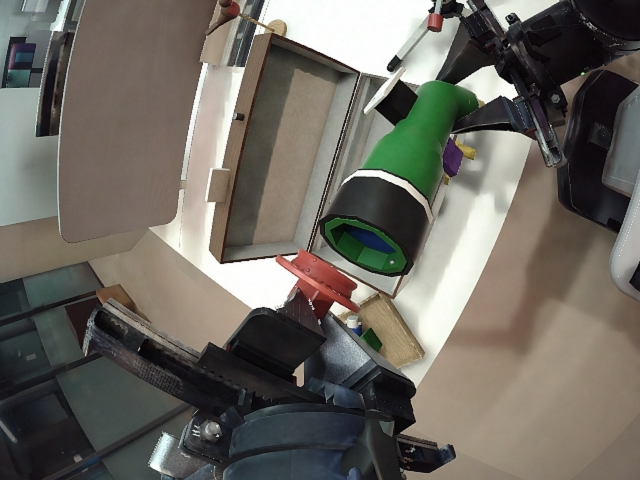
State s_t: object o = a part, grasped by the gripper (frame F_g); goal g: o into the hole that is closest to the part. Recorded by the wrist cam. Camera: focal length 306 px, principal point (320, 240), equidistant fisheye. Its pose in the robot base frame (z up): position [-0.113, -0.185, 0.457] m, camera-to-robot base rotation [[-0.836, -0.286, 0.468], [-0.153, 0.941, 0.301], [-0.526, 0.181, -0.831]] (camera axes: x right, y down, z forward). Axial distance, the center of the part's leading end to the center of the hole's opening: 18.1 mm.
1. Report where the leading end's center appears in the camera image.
(329, 266)
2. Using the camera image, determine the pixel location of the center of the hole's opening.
(363, 248)
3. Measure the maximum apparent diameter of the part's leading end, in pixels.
70 px
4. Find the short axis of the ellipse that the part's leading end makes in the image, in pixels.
3 px
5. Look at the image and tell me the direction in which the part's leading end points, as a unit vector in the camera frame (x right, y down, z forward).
[0.54, -0.84, 0.09]
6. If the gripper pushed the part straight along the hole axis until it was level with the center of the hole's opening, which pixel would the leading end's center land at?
(343, 242)
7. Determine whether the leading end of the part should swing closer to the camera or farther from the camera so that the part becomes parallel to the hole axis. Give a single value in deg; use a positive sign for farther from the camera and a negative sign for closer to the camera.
17
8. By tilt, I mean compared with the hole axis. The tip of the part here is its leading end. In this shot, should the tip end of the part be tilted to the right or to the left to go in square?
It should be tilted to the left.
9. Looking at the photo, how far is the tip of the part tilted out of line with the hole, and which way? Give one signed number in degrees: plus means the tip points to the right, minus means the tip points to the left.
3°
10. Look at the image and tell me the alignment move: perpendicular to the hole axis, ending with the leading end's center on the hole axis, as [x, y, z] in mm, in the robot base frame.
[-14.0, -0.7, 0.7]
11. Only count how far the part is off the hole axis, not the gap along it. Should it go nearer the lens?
Yes
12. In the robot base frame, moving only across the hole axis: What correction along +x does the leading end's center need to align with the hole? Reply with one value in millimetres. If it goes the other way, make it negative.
-14
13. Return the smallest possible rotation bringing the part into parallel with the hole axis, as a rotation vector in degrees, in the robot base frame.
[14, -7, 7]
